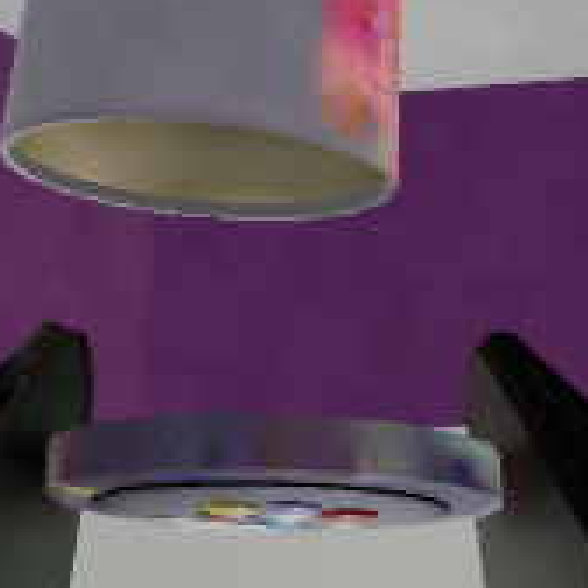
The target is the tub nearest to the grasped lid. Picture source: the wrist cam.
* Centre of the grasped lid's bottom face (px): x=270, y=456
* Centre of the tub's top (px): x=197, y=175
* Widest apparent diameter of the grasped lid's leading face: 452 px
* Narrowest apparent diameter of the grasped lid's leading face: 74 px
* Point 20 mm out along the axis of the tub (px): x=180, y=355
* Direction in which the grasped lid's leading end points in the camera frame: [0.03, -0.94, 0.33]
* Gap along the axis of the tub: 29.9 mm
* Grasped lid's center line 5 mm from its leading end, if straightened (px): x=266, y=504
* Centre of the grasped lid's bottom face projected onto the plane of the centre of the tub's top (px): x=292, y=184

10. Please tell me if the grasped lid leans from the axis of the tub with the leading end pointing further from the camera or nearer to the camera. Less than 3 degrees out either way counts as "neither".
Further

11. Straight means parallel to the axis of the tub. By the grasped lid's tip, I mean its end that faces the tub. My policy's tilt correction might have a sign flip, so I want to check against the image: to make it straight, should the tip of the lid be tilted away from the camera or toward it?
The tip should be tilted toward the camera.

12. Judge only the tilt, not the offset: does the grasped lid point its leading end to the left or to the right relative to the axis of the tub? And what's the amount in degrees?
Left, 3.5 degrees

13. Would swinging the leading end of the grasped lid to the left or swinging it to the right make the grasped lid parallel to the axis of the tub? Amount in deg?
Right, 3.5 degrees

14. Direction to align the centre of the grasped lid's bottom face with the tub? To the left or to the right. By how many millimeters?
Left, 10.6 mm

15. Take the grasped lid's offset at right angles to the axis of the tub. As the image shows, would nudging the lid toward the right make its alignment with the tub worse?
Yes
